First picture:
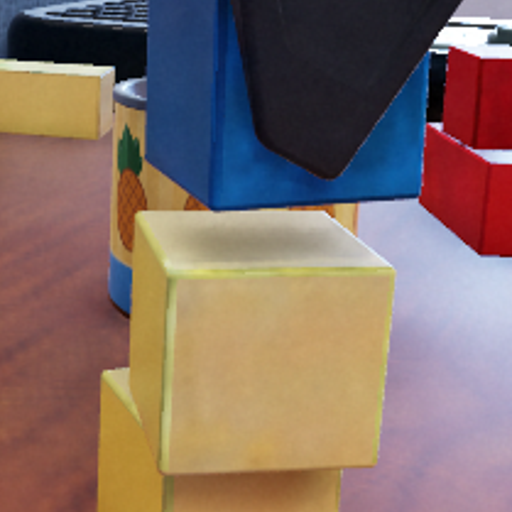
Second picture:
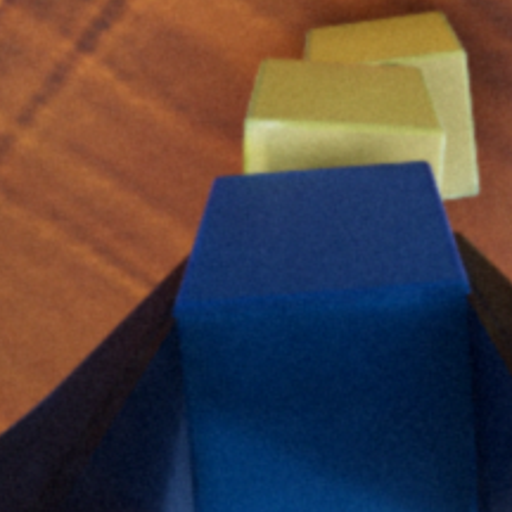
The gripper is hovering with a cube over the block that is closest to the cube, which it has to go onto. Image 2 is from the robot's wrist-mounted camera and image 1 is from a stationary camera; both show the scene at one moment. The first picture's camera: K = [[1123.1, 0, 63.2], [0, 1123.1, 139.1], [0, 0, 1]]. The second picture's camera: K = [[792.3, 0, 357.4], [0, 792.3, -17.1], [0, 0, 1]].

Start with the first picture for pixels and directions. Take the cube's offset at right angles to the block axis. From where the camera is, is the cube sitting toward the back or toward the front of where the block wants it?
front

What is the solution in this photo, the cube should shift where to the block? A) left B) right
A

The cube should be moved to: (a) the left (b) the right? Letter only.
a
